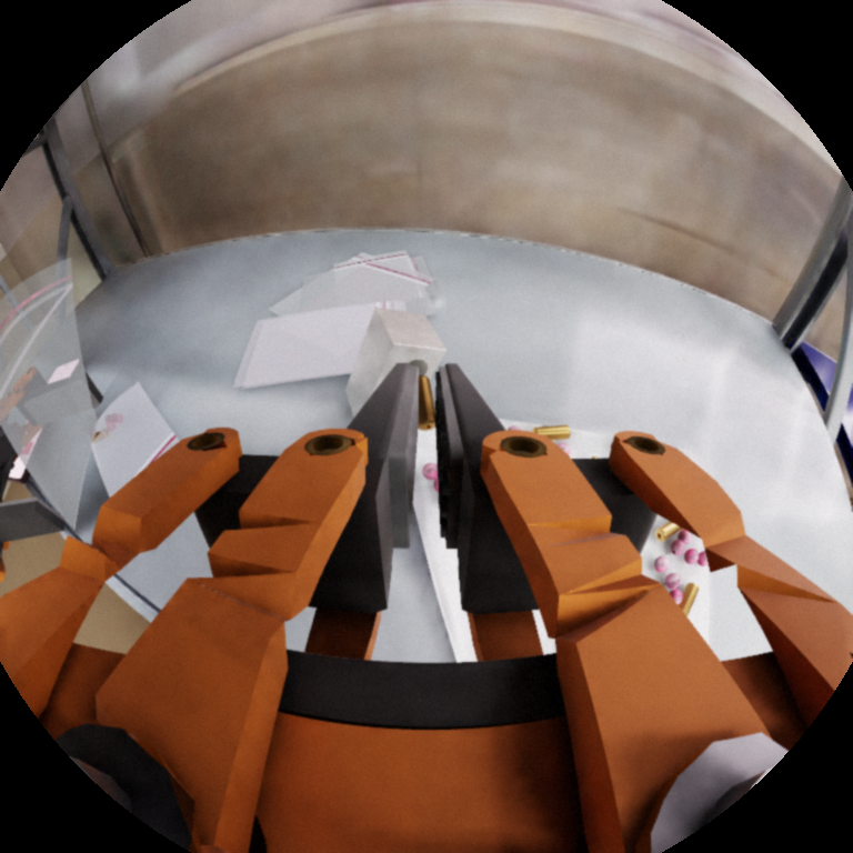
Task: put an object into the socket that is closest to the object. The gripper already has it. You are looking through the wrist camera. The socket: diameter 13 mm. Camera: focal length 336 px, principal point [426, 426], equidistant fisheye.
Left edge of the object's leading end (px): [410, 382]
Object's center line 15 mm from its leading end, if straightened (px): [434, 410]
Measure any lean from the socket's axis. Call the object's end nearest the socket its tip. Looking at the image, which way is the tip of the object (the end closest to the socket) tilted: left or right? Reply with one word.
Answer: right
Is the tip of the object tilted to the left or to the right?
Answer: The tip is tilted to the right.
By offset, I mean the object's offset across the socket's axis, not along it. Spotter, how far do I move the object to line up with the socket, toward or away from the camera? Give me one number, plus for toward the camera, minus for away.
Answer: -13.2 mm
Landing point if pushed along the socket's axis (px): [405, 351]
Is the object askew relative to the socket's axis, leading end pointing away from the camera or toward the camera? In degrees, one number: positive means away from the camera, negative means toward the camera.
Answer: -5.5
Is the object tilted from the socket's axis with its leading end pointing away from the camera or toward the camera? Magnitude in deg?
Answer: Toward, 5.5 degrees
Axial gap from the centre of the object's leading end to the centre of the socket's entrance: 17.0 mm
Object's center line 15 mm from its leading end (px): [425, 415]
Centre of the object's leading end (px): [419, 379]
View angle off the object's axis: 56.7 degrees
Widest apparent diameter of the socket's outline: 30 px
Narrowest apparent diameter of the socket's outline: 20 px
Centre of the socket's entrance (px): [413, 371]
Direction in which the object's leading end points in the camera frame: [-0.15, -0.89, 0.43]
